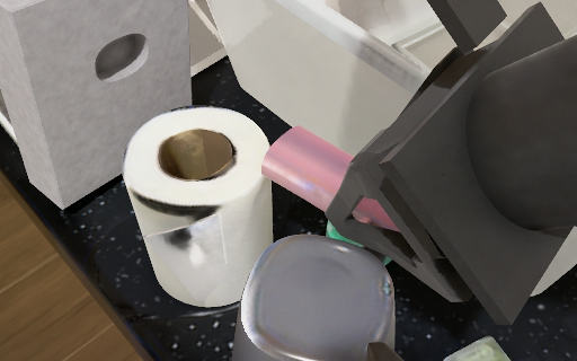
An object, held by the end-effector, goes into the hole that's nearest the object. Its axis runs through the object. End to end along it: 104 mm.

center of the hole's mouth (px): [122, 57]
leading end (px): [282, 150]
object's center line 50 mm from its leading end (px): [365, 199]
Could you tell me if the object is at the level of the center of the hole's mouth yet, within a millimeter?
no
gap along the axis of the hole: 124.4 mm
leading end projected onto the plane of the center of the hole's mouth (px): [123, 50]
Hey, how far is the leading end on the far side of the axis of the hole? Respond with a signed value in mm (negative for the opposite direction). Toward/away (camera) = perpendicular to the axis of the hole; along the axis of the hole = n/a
-2.9
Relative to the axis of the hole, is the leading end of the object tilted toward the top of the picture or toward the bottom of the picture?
down
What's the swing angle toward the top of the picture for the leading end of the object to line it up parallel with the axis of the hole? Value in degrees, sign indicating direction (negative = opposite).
2
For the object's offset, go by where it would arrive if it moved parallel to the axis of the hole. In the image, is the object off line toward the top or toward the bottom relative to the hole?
Toward the top
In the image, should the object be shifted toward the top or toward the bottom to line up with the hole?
Toward the bottom
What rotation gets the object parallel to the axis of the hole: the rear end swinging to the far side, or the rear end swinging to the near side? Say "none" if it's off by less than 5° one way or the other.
none
